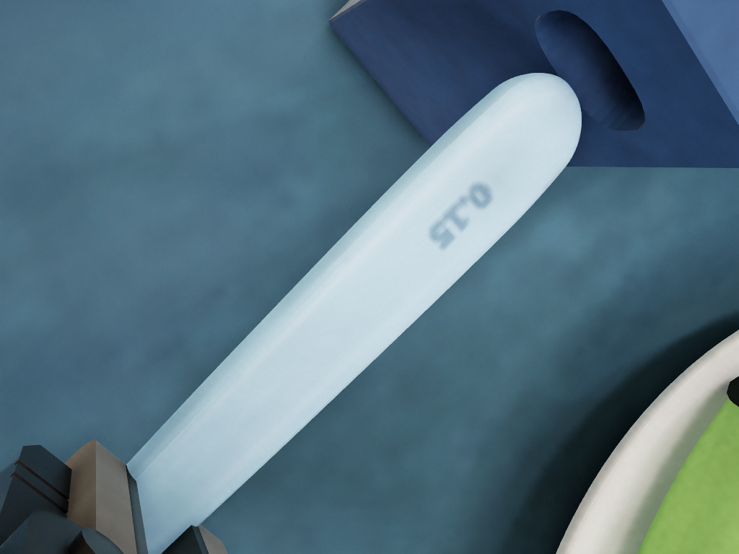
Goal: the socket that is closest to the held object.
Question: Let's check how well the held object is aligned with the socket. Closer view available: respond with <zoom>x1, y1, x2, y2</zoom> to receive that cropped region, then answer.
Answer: <zoom>309, 0, 739, 430</zoom>
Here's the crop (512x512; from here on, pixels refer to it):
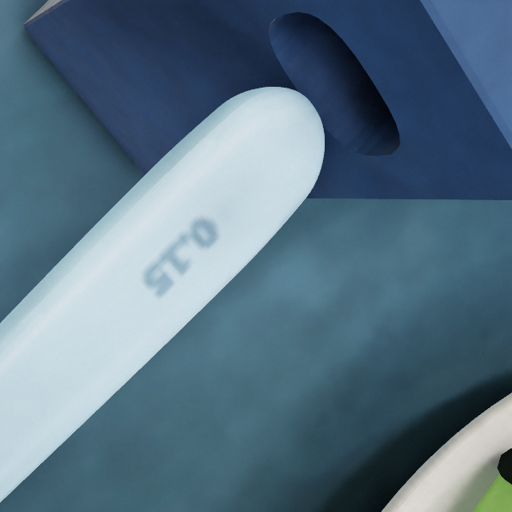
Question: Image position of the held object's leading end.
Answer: (311, 105)
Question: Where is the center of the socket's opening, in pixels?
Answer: (333, 87)
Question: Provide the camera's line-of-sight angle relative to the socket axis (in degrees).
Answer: 59 degrees
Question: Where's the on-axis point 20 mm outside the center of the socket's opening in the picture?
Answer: (212, 215)
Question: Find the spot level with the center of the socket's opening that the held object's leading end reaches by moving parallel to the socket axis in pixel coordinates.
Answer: (319, 97)
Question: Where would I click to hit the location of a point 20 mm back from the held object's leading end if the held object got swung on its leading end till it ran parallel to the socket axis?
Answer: (193, 229)
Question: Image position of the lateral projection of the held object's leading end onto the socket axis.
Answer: (325, 96)
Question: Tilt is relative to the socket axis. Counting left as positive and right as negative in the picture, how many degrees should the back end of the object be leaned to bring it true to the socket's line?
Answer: -3°
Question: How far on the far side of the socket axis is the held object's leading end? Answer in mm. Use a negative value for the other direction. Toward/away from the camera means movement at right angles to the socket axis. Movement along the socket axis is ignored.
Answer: 3.3
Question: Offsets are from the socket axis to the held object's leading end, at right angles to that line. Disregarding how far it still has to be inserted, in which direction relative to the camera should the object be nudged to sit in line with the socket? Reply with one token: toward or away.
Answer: toward
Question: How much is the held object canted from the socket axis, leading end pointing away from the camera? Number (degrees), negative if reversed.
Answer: -7
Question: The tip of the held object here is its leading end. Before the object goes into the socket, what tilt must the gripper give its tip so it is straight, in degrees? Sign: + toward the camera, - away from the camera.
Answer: -7°
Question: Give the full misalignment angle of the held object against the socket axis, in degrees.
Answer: 7 degrees
